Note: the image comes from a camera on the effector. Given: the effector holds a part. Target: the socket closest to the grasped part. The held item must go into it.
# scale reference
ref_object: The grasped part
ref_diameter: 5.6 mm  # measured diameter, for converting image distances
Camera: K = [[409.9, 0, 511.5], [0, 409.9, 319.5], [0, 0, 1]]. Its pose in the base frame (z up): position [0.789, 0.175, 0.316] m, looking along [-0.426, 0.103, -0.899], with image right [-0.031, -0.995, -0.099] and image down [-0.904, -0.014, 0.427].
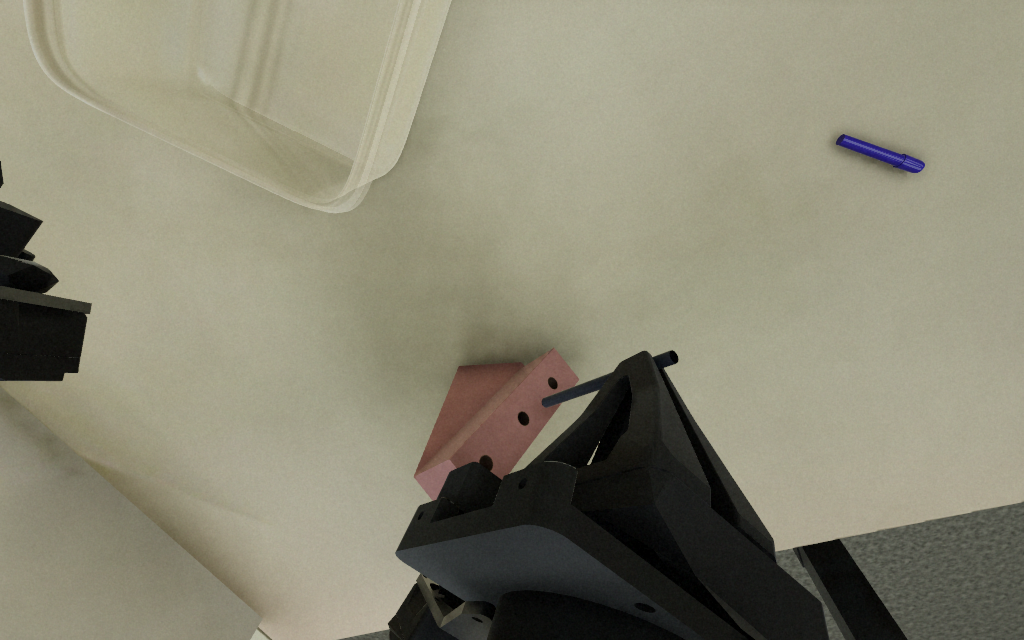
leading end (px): x=545, y=402
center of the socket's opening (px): x=523, y=418
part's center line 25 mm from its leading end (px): x=576, y=391
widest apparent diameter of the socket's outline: 14 px
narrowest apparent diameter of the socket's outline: 10 px
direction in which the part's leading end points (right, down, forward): [-0.55, 0.37, 0.75]
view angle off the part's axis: 40°
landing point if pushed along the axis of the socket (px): x=517, y=417

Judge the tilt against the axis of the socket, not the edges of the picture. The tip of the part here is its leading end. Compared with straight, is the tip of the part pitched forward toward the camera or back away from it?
The tip is pitched back away from the camera.

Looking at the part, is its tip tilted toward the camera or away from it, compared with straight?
away

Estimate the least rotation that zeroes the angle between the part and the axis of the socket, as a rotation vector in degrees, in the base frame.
[5, 6, 1]

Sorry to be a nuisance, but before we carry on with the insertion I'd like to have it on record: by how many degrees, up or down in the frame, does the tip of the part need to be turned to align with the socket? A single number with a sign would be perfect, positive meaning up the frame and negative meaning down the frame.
-5°

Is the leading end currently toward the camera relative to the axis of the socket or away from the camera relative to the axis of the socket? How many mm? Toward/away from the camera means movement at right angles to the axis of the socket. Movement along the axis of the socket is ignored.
toward, 3.7 mm

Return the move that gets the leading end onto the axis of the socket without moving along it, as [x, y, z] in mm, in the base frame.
[-2.3, -3.3, -1.7]

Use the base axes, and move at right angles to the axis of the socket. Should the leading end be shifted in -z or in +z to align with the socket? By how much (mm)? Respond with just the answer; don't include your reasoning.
-z, 1.7 mm
